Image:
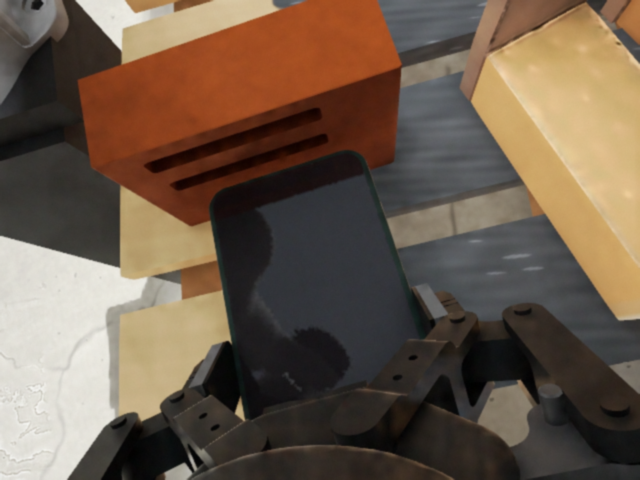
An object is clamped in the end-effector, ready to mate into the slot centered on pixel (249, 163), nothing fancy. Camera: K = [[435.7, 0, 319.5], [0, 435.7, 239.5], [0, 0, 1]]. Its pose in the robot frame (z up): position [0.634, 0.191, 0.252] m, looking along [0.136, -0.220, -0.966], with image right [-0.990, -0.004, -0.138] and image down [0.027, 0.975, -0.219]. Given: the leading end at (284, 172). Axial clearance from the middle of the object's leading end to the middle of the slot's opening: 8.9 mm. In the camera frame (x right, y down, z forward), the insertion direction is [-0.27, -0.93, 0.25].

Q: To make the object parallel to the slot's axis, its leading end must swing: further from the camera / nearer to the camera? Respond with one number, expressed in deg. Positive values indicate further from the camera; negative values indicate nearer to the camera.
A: -7
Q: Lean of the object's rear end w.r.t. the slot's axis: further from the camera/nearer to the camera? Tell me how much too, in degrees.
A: Nearer, 7°
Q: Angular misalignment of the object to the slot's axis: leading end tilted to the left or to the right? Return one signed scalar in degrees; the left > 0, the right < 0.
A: -1
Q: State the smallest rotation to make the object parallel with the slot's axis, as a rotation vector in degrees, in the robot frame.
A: [-7, -2, 0]
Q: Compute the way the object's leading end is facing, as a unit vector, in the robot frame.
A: [0.27, -0.95, -0.13]
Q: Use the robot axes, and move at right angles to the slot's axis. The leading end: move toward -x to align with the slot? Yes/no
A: No
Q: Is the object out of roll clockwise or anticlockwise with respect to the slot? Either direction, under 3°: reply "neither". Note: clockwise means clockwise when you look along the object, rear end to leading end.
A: neither
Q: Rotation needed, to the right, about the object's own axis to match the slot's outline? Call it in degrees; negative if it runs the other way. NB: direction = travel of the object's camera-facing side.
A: 0
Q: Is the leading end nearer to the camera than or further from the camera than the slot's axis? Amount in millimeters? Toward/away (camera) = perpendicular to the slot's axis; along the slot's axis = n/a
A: Further, 1.4 mm
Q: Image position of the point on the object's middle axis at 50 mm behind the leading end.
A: (307, 263)
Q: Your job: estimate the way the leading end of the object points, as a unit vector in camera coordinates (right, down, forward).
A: [-0.24, -0.90, 0.37]
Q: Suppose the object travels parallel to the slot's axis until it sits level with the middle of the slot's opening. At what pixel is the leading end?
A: (279, 156)
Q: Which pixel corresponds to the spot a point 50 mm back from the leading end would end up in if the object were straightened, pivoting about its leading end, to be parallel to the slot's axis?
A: (310, 266)
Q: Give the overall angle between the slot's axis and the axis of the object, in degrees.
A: 7°
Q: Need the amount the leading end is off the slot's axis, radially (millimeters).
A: 15.6 mm
